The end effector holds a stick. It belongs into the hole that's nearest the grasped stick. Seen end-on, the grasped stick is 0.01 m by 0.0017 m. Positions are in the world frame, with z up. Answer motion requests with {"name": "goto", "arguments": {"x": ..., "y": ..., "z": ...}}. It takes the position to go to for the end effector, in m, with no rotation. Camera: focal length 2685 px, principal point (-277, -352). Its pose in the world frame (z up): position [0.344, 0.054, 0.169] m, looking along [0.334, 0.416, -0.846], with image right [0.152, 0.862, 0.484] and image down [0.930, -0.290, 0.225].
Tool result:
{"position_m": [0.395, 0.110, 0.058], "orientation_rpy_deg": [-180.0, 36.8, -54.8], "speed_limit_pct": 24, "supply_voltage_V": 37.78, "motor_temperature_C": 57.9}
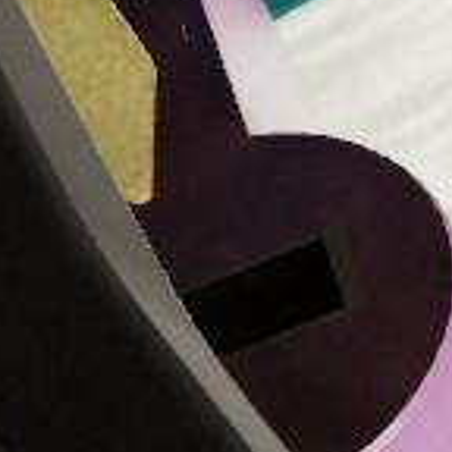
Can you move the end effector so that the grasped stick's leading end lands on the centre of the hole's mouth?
{"name": "goto", "arguments": {"x": 0.404, "y": 0.114, "z": 0.060}}
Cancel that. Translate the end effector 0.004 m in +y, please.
{"name": "goto", "arguments": {"x": 0.395, "y": 0.114, "z": 0.058}}
